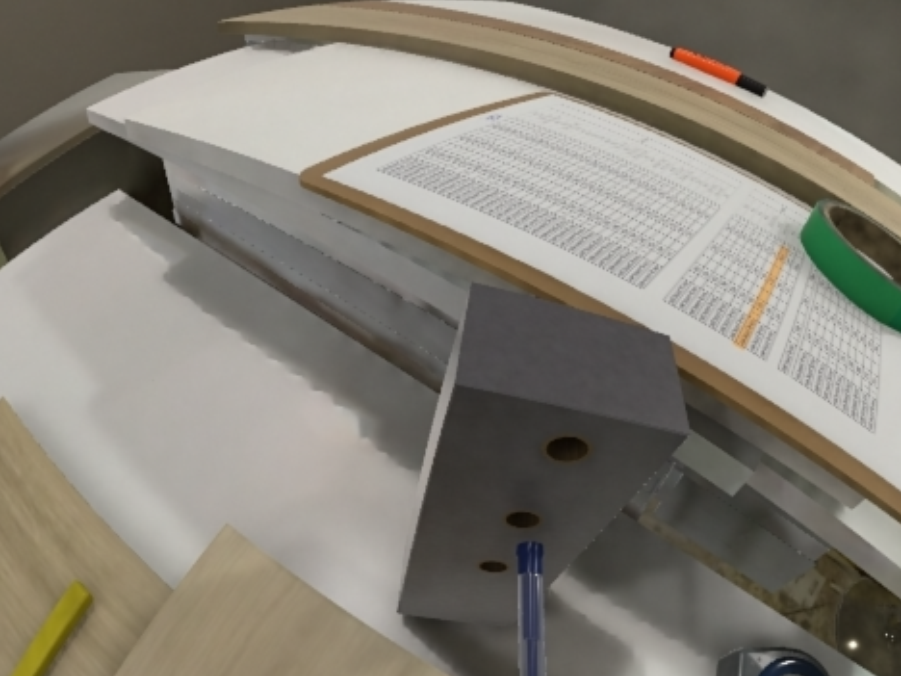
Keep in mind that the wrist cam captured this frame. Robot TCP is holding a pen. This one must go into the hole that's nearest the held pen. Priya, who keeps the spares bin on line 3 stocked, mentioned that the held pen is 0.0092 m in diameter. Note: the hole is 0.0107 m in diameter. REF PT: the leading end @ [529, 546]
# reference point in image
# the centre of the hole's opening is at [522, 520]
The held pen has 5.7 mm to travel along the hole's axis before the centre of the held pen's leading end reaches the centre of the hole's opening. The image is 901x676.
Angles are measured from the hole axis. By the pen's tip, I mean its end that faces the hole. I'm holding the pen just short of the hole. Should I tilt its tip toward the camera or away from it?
Away from the camera.

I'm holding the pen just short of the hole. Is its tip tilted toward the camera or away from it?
Toward the camera.

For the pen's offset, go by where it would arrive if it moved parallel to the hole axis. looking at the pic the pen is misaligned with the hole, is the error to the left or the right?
to the right

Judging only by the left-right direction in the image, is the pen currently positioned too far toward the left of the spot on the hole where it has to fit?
No

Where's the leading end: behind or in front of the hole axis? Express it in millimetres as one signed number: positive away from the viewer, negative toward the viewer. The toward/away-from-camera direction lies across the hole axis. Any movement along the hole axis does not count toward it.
7.2
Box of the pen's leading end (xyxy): [515, 541, 543, 551]
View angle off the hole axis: 62°
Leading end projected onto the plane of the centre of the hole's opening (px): [530, 530]
